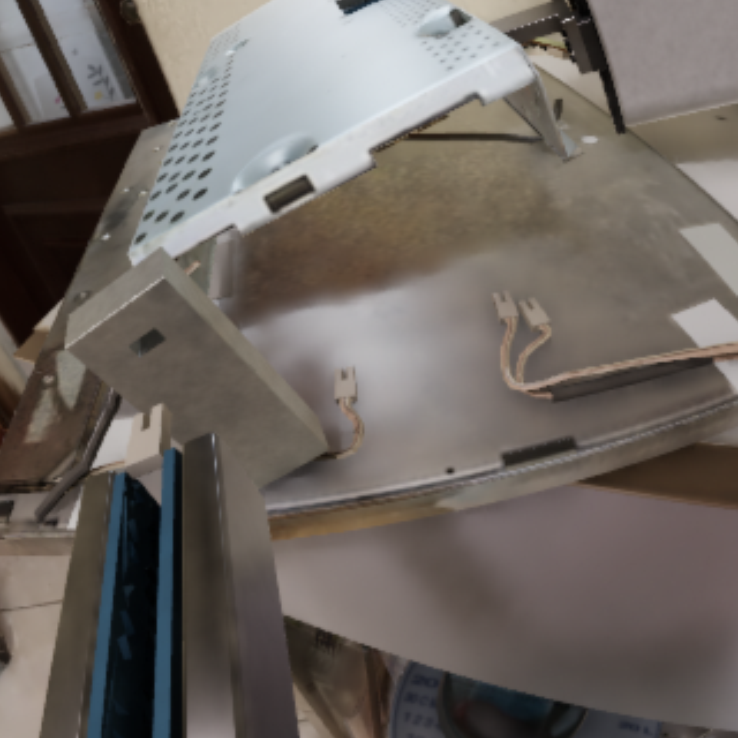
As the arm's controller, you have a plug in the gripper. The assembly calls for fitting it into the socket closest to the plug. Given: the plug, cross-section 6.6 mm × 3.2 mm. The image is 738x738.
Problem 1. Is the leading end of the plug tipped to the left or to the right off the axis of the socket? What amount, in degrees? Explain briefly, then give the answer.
Leading end at (152, 415)
10 mm back along its center line: (147, 453)
If it were straight, that would be at (155, 458)
The difference has a component of 6.8 px to the left
At about 6.28 px/mm, that's 6.8 / 6.28 = 1.1 mm
Its tail end leans asin(1.1 / 10) = 6° that way, so its leading end points to the right
Answer: right, 6°
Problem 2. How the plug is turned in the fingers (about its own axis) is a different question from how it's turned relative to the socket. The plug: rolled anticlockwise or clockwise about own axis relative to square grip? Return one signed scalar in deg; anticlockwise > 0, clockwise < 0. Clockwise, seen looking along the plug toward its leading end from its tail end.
3
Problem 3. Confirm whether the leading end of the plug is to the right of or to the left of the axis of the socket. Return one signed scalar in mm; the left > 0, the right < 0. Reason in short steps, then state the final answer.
Leading end at (152, 415), socket at (147, 342)
Gap along the axis ≈ 28.0 mm
Pushed straight in, it lands at (147, 322)
Its miss has a component of 1.3 px to the right
Scale that way ≈ 4.68 px/mm
Offset = 1.3 / 4.68 = 0.3 mm
Answer: -0.3
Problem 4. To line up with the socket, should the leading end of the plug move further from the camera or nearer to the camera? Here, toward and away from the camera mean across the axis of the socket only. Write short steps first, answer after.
Leading end at (152, 415), socket at (147, 342)
Gap along the axis ≈ 28.0 mm
Pushed straight in, it lands at (147, 322)
Its miss has a component of 20.5 px nearer to the camera
Scale that way ≈ 3.78 px/mm
Offset = 20.5 / 3.78 = 5.4 mm
Answer: further
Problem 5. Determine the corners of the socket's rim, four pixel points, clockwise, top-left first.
(127, 346), (154, 327), (166, 339), (140, 357)
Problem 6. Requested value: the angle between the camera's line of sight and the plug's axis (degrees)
38°
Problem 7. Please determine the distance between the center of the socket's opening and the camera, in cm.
12.6 cm
